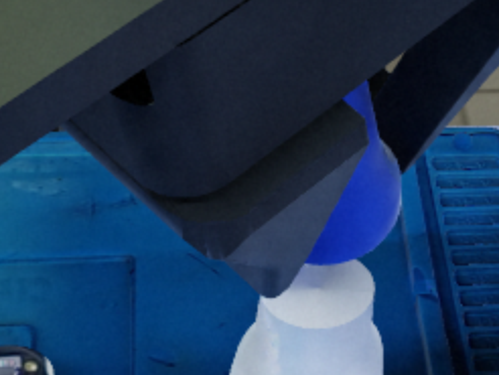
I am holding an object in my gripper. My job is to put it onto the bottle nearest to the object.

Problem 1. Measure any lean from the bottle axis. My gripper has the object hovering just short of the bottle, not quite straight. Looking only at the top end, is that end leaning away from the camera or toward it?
Toward the camera.

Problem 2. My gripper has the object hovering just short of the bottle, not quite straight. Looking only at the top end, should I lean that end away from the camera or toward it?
Away from the camera.

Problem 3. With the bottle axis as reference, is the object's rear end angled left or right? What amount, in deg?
1° left

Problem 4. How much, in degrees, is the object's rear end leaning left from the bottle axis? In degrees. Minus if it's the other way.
1
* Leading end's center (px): (324, 203)
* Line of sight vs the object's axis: 33°
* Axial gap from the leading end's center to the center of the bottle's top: 18.5 mm
